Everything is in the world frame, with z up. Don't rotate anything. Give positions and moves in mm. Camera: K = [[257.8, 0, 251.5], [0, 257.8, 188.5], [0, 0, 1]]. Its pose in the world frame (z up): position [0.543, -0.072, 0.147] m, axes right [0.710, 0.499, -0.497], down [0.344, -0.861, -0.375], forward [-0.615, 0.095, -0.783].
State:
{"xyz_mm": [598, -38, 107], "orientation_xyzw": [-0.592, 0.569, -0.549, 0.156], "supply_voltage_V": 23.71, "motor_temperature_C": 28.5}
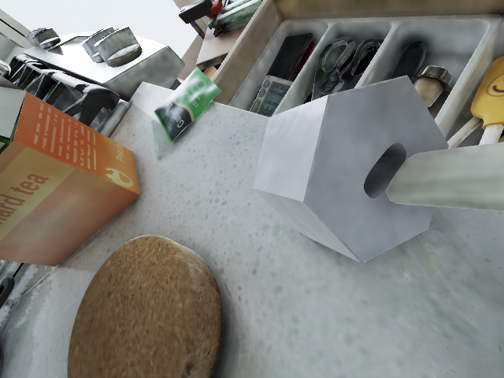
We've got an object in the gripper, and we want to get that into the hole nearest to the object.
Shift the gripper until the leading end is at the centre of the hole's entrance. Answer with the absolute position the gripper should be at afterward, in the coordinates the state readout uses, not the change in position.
[592, -35, 102]
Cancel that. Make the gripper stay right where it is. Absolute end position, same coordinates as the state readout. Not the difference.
[598, -38, 107]
